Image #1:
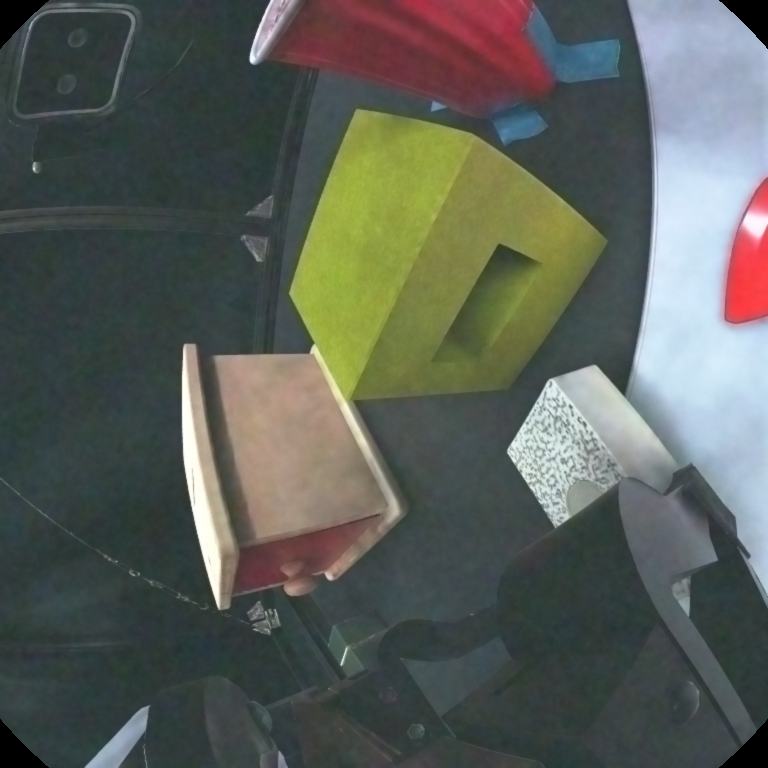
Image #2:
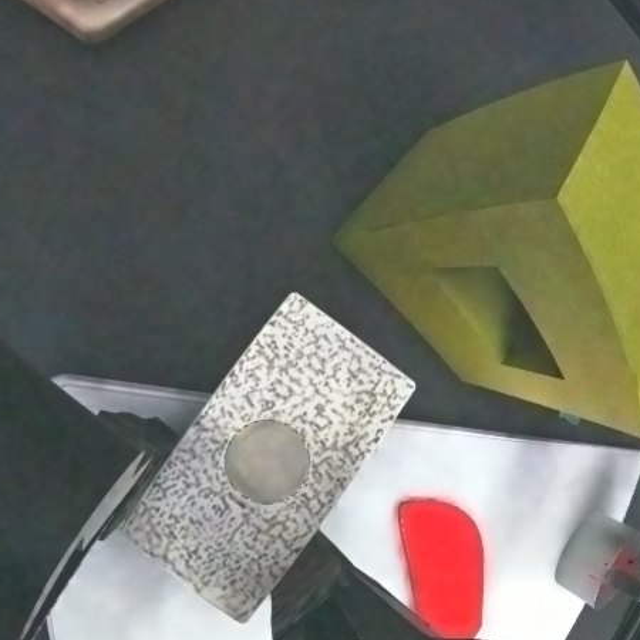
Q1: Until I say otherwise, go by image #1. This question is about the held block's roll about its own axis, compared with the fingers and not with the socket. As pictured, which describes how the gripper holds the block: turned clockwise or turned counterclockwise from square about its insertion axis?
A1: It's held turned counterclockwise from square.
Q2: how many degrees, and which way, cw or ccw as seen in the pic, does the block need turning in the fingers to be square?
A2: 10° cw
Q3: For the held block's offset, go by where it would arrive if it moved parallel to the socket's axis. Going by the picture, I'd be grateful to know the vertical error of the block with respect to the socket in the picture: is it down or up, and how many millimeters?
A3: Down, 8 mm
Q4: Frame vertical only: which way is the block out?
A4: Toward the bottom
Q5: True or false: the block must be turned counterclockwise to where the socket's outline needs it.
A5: False
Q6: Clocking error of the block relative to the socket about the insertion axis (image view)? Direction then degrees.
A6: CCW 19 deg
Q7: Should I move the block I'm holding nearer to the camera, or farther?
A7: I should move it nearer.
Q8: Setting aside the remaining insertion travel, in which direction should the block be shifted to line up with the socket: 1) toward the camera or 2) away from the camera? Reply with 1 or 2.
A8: 1
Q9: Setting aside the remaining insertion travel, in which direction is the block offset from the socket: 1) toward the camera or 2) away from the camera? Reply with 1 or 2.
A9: 2
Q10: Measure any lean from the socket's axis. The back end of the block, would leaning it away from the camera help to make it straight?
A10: Yes
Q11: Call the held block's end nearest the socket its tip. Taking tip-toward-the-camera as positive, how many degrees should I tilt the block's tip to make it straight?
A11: 4 degrees
